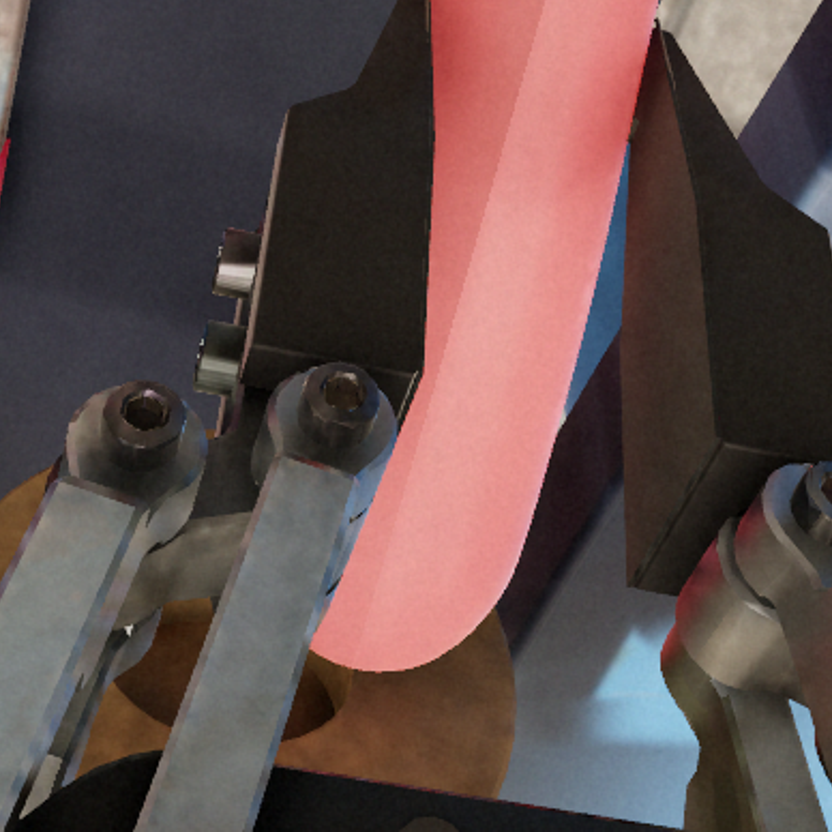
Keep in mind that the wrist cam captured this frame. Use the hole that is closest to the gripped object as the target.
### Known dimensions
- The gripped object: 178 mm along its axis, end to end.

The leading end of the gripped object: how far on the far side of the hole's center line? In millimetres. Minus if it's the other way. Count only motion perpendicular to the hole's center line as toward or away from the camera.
-0.2

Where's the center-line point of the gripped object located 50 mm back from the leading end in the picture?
(451, 287)

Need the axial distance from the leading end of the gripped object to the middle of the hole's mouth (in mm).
10.6 mm

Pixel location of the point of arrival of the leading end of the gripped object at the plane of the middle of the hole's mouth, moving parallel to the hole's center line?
(341, 687)

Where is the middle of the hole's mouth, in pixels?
(227, 653)

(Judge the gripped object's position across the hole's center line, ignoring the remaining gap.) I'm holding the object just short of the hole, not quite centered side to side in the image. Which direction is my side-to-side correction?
Leftward.

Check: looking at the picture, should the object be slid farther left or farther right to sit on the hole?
Farther left

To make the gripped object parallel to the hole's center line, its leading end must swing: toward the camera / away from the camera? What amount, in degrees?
Away, 8.2°

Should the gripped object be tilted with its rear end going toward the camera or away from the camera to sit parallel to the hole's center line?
Toward

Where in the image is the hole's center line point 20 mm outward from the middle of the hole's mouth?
(254, 546)

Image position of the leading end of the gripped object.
(358, 632)
